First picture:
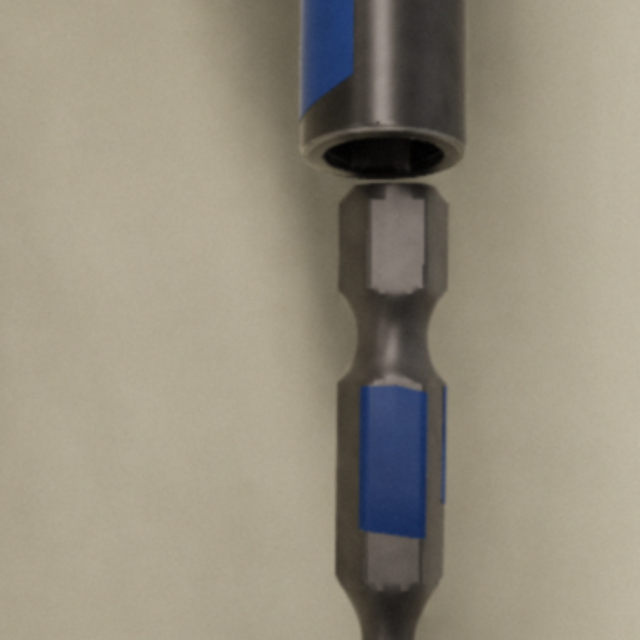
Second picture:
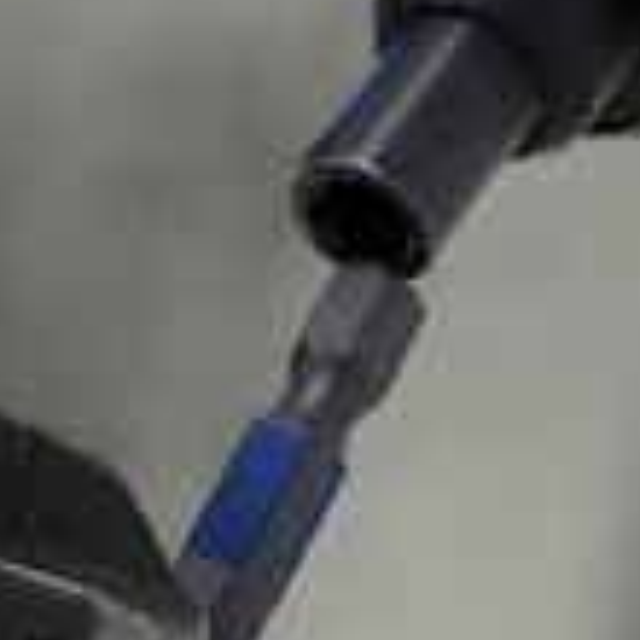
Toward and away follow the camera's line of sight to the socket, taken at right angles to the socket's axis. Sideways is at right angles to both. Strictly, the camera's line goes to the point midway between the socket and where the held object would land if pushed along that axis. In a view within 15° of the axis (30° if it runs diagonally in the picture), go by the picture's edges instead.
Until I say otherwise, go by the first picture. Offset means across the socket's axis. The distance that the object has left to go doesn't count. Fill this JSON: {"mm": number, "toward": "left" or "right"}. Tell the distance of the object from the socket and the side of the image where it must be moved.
{"mm": 0.6, "toward": "left"}
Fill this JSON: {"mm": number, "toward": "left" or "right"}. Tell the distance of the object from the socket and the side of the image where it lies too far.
{"mm": 0.6, "toward": "right"}
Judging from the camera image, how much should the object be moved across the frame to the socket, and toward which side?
0.6 mm toward the left
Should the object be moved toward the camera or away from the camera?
toward the camera
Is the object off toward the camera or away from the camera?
away from the camera
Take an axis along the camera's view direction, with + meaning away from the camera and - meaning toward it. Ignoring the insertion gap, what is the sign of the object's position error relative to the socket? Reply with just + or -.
+
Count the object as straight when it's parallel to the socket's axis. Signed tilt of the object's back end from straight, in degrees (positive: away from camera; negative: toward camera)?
+10.7°
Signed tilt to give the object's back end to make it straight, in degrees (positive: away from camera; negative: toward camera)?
-10.7°
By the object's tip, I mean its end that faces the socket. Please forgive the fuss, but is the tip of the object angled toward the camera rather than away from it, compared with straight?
Yes
